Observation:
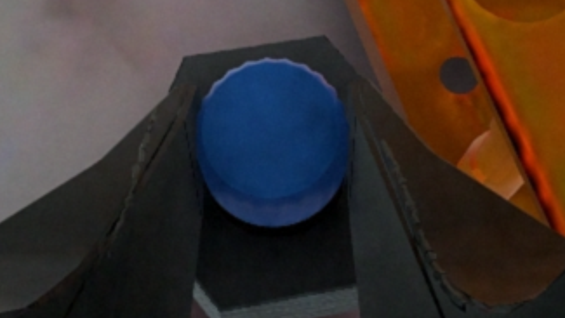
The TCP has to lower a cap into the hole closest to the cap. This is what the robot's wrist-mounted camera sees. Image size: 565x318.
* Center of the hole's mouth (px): (275, 163)
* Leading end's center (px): (274, 151)
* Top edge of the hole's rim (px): (276, 94)
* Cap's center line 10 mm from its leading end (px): (271, 133)
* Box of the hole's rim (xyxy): [203, 94, 347, 237]
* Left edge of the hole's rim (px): (202, 162)
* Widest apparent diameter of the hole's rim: 145 px
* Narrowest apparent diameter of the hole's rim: 142 px
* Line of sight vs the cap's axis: 14 deg
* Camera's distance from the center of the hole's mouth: 16.4 cm
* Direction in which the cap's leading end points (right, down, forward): [-0.01, 0.43, 0.90]
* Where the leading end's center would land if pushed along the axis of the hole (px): (272, 169)
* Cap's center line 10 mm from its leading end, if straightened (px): (275, 131)
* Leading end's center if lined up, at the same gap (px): (277, 146)
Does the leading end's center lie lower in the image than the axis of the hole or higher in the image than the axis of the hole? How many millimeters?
Lower, 1 mm
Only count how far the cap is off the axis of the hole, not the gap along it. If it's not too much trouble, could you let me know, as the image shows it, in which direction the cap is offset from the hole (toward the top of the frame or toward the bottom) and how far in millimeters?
Toward the bottom of the frame, 1 mm
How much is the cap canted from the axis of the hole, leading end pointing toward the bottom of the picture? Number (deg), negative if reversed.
-1
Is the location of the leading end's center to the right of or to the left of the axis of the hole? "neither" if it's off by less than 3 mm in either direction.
neither
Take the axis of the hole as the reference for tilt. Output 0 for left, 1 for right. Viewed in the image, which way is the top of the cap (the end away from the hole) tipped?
0
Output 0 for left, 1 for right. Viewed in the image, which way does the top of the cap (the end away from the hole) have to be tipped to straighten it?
1
